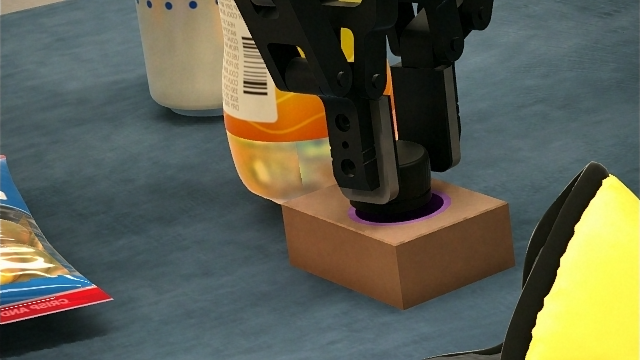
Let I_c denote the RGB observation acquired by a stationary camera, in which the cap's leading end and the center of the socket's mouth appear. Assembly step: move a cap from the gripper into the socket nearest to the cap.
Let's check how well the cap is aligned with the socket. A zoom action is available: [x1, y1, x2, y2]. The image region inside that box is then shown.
[300, 110, 490, 300]
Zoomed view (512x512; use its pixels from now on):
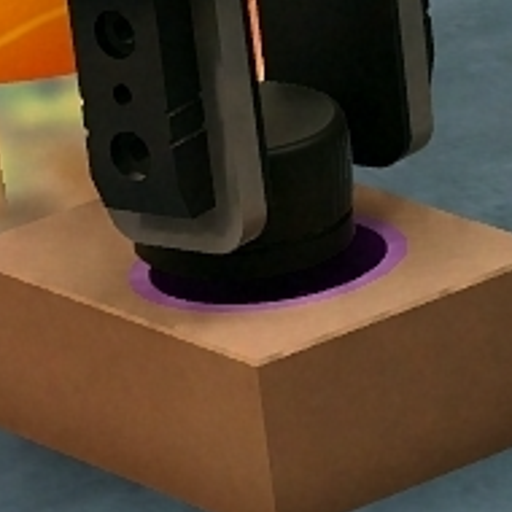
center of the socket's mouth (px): (267, 260)
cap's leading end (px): (244, 239)
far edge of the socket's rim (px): (262, 221)
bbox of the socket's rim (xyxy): [148, 218, 387, 304]
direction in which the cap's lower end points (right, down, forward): [0.09, 0.93, 0.36]
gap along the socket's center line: 1.9 mm
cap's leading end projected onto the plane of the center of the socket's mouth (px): (246, 253)
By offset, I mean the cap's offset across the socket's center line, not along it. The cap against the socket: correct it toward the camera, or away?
toward the camera
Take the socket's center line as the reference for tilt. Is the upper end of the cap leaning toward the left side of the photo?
No
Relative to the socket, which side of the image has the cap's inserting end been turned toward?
Left
